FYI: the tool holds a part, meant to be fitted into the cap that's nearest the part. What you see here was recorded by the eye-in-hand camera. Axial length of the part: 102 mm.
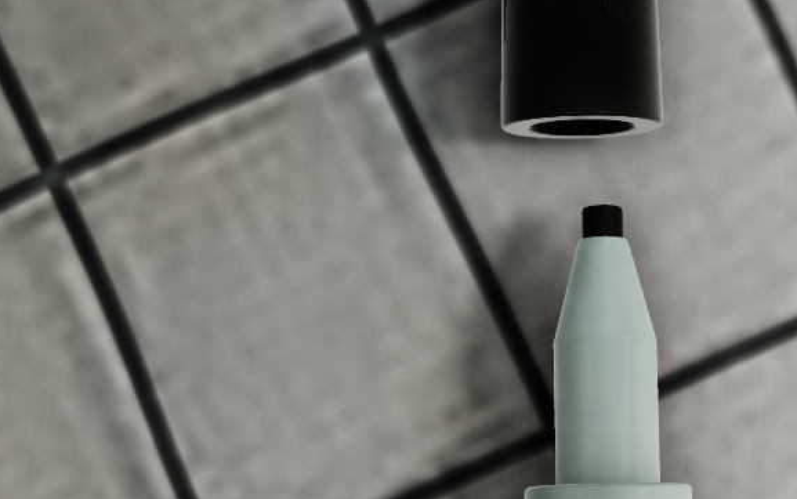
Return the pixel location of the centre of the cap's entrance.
(582, 127)
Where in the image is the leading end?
(602, 208)
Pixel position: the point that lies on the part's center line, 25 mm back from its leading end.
(607, 463)
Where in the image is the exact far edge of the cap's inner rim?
(582, 135)
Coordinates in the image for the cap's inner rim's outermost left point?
(529, 128)
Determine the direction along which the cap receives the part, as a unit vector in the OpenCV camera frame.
[-0.02, -1.00, 0.00]
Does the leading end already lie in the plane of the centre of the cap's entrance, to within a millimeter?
no
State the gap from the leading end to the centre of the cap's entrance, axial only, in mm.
8.0 mm
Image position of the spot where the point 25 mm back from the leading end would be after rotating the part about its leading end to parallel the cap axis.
(607, 463)
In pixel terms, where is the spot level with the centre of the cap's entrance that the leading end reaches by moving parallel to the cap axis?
(600, 127)
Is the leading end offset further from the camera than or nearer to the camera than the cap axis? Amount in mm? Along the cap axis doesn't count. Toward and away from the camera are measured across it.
further, 0.1 mm
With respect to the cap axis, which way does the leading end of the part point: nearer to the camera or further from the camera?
further
